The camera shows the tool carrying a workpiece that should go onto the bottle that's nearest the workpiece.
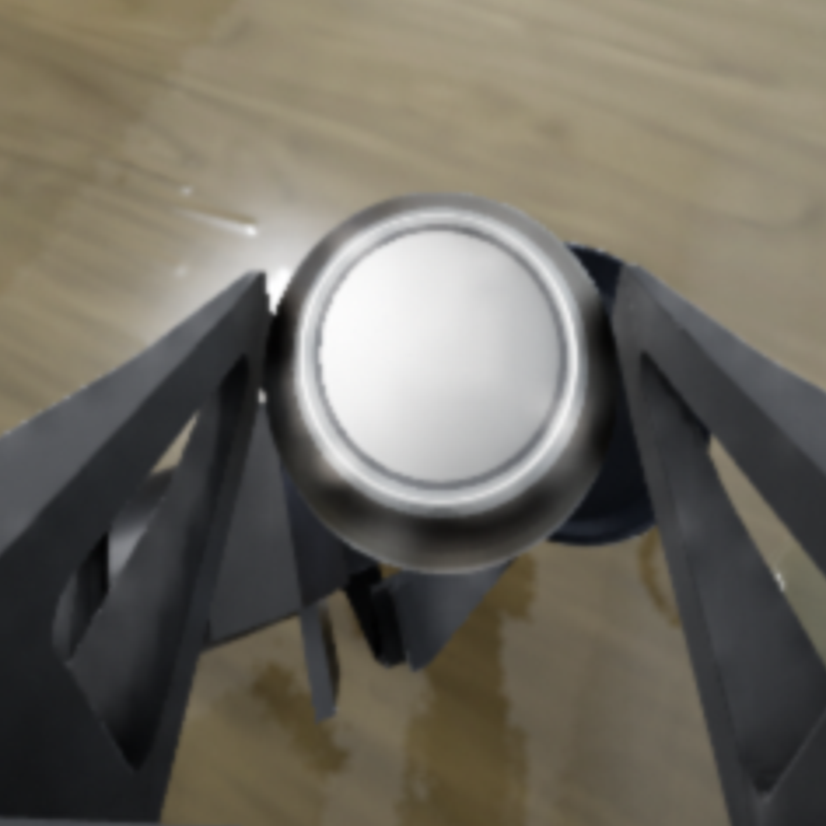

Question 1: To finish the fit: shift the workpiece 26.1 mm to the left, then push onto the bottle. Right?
No. That move goes the wrong way. Shift the workpiece 26.1 mm to the right. Then guide it straight on.
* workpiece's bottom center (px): (439, 358)
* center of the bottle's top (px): (566, 374)
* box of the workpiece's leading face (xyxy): [268, 203, 614, 571]
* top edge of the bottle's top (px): (549, 239)
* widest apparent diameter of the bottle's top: 317 px
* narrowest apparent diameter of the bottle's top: 274 px
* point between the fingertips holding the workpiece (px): (439, 294)
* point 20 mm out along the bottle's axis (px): (581, 354)
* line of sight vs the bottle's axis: 13.1°
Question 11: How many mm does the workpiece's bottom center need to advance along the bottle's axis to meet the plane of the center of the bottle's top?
Unclear when looking along the axis: probably 13 to 28 mm. A side view would help.
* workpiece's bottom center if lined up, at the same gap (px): (580, 356)
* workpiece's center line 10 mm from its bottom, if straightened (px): (437, 346)
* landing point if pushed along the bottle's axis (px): (442, 375)
